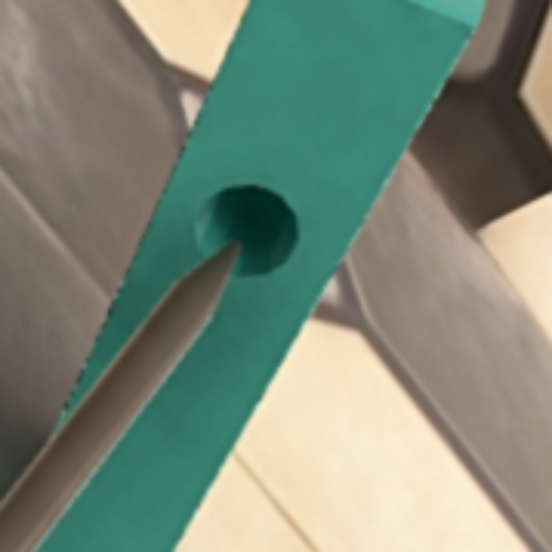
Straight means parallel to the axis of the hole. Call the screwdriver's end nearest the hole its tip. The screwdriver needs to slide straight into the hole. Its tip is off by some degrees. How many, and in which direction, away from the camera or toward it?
15 degrees, toward the camera.

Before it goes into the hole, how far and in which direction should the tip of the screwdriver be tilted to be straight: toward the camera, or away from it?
15° away from the camera

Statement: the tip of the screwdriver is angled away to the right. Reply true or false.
true

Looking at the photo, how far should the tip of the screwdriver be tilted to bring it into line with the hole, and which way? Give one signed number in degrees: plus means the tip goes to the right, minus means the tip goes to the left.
-11°
